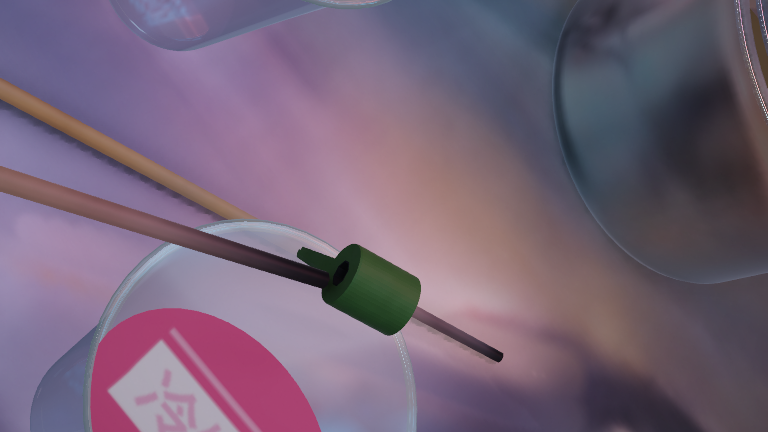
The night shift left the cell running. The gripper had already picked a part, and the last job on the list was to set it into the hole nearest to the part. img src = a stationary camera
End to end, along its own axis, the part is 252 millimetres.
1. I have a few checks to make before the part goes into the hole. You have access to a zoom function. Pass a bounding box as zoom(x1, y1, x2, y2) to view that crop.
zoom(230, 200, 360, 330)
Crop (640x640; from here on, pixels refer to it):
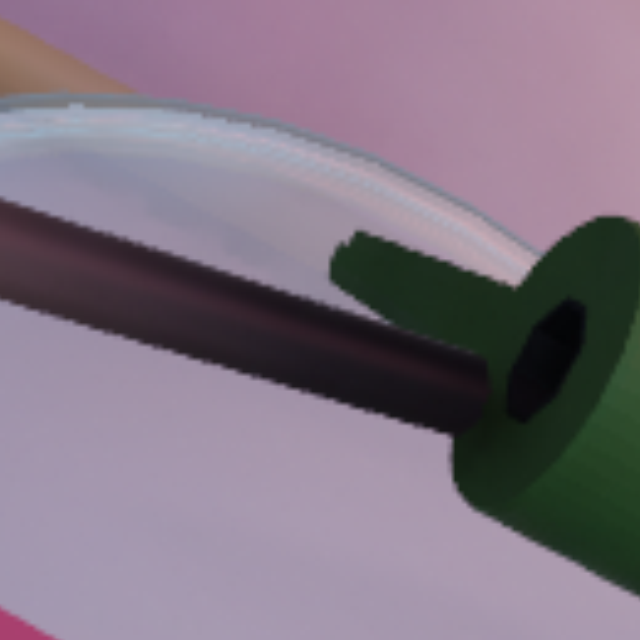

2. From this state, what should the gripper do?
Tilt the part's back end 9.0° toward the top of the picture and 11.6° away from the viewer, pivoting on its leading end. Move the part 4 mm toward the top of the picture and 3 mm toward the viewer. Then push it straight in.

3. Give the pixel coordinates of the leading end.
(463, 394)

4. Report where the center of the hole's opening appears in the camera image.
(545, 360)

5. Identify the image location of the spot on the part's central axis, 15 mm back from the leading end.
(230, 321)

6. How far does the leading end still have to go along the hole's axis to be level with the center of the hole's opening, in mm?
2 mm

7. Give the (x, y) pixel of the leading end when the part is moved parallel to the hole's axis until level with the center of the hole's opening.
(491, 409)

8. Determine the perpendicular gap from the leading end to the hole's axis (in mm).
5
